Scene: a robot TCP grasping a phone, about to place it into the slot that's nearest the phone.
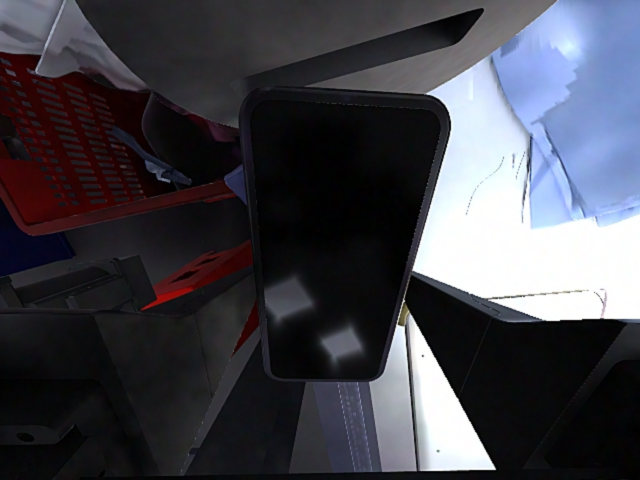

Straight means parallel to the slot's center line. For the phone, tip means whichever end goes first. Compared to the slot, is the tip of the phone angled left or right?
Right.

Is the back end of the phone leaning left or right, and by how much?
Left, 15°

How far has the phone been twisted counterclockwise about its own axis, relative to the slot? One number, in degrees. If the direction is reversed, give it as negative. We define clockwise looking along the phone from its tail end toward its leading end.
-6

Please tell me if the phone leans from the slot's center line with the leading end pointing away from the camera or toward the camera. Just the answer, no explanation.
Toward

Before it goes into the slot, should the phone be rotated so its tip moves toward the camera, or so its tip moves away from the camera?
It should be rotated so its tip moves away from the camera.

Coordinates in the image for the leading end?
(347, 92)

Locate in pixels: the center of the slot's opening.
(344, 62)

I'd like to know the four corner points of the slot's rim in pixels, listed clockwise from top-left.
(226, 82), (489, 4), (458, 43), (246, 102)

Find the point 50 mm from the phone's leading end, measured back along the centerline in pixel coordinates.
(336, 221)

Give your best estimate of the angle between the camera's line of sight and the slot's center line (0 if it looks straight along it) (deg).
62 deg

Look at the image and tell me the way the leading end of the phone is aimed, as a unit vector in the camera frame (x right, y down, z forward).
[0.05, -0.92, -0.39]

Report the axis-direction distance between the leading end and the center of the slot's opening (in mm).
9.0 mm

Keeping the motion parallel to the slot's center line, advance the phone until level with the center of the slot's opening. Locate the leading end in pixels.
(344, 64)

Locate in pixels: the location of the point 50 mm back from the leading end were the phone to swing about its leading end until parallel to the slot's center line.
(365, 224)
